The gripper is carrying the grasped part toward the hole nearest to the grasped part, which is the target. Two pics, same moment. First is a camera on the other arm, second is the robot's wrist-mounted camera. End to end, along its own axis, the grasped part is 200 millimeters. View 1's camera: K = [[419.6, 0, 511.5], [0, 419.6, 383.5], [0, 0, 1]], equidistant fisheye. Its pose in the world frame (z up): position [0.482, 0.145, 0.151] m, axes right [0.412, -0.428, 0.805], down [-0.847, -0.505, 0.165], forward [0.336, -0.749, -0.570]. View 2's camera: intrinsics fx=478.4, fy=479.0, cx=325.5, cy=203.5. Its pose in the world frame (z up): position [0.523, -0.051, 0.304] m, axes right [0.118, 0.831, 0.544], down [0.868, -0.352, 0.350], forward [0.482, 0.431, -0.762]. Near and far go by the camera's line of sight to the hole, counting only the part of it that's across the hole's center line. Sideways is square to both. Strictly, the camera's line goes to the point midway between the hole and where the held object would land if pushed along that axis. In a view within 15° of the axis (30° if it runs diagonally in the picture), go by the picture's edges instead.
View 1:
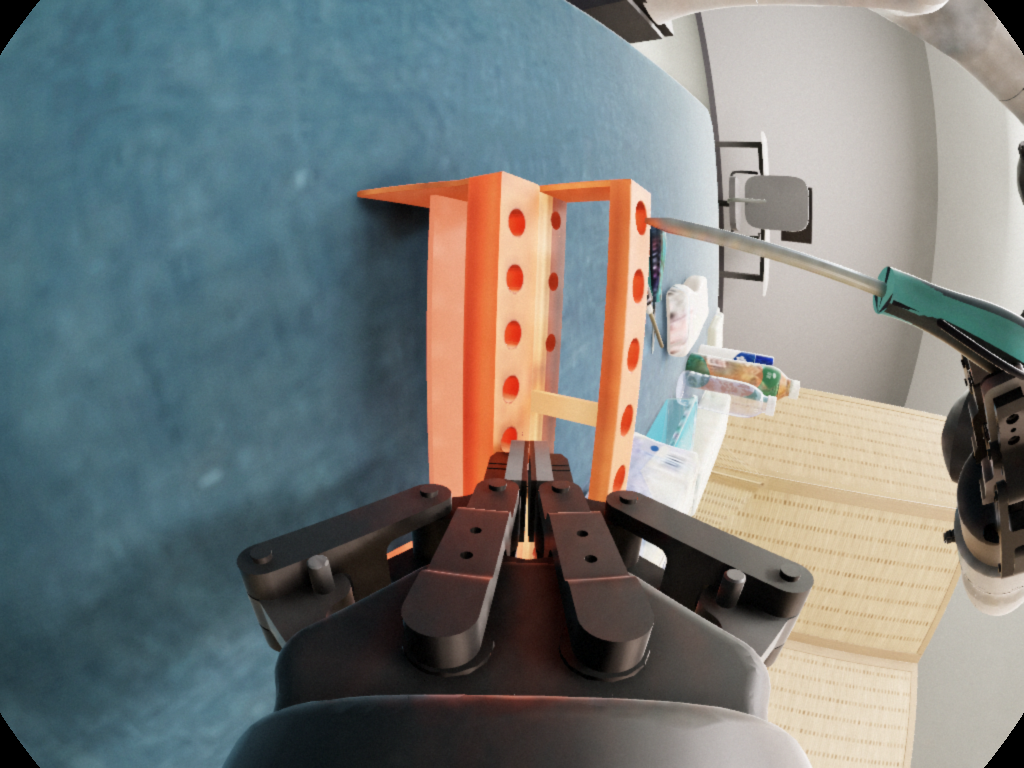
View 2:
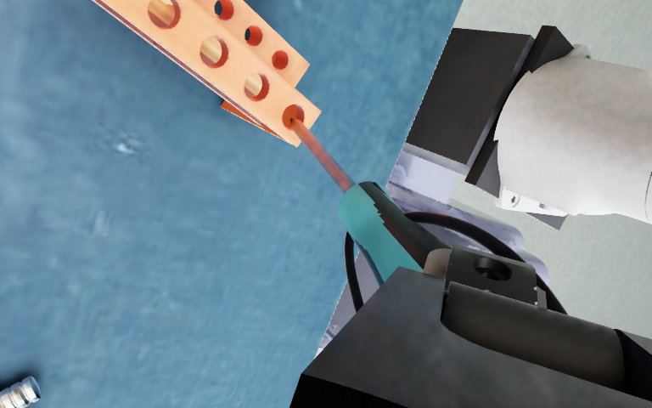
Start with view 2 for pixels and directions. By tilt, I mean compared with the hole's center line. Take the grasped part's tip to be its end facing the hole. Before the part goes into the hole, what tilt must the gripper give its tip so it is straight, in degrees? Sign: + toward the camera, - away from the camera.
+11°
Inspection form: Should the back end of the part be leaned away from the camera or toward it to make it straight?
The back end should be leaned 11° away from the camera.
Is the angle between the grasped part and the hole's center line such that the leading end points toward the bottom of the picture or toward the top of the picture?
Up
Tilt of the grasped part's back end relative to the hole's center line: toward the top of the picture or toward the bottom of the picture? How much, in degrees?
Down, 10 degrees
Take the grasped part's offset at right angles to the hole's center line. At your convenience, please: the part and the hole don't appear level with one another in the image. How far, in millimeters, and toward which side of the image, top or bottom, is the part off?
Toward the bottom, 1.5 mm
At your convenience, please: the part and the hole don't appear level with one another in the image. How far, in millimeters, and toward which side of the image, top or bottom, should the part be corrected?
Toward the top, 1.5 mm
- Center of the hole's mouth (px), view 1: (641, 218)
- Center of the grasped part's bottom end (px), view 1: (645, 220)
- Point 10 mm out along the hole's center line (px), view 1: (668, 218)
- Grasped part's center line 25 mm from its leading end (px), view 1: (712, 235)
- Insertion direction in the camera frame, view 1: [-0.80, -0.16, 0.57]
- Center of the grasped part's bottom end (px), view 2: (291, 119)
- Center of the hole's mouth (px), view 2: (293, 117)
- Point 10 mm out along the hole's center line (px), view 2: (304, 121)
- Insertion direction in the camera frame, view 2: [-0.54, -0.35, 0.76]
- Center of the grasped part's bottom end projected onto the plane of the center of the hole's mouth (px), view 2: (291, 119)
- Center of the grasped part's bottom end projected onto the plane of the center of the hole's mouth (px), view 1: (643, 220)
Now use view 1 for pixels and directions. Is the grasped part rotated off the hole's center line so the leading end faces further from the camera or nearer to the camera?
Nearer
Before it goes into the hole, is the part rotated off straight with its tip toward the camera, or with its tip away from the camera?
It's rotated with its tip toward the camera.
